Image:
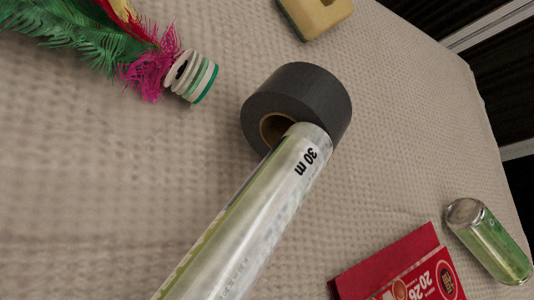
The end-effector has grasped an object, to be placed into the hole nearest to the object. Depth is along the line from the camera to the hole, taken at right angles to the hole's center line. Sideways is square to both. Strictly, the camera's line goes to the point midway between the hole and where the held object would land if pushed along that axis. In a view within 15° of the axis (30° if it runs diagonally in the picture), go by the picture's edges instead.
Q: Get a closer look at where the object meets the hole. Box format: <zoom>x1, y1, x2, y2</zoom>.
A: <zoom>180, 50, 430, 300</zoom>
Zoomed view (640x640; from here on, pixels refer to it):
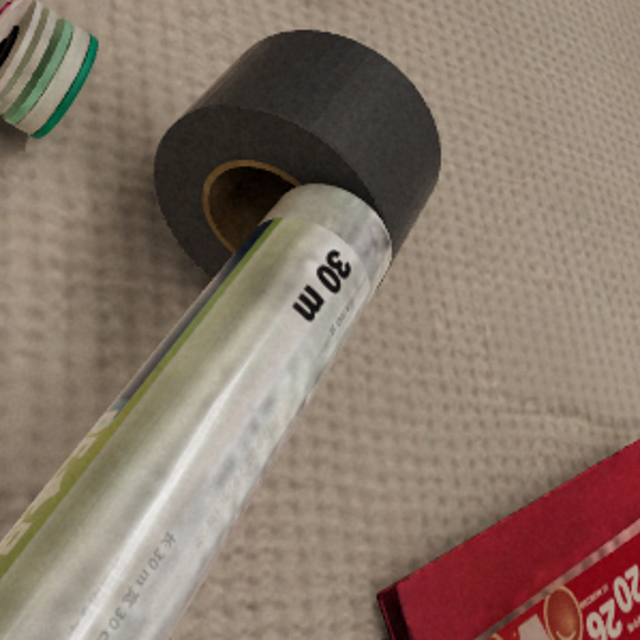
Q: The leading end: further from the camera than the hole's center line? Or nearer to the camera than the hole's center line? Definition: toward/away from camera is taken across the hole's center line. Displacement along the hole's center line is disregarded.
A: nearer
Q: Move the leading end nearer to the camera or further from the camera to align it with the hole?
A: further
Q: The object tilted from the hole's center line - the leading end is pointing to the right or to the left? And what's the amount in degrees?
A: 1° right
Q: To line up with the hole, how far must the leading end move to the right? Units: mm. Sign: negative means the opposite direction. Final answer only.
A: -19.3
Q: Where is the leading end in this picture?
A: [333, 234]
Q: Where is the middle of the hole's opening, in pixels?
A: [264, 220]
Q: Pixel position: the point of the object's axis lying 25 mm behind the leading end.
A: [296, 287]
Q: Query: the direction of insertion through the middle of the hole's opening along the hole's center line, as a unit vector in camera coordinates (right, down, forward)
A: [0.47, -0.61, 0.63]
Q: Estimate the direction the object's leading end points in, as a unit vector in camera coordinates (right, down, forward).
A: [0.49, -0.60, 0.64]
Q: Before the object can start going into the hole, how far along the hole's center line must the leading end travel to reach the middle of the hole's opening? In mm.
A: 1.6 mm
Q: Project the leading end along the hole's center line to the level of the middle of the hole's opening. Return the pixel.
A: [335, 231]
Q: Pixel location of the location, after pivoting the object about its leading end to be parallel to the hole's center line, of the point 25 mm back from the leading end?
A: [297, 288]
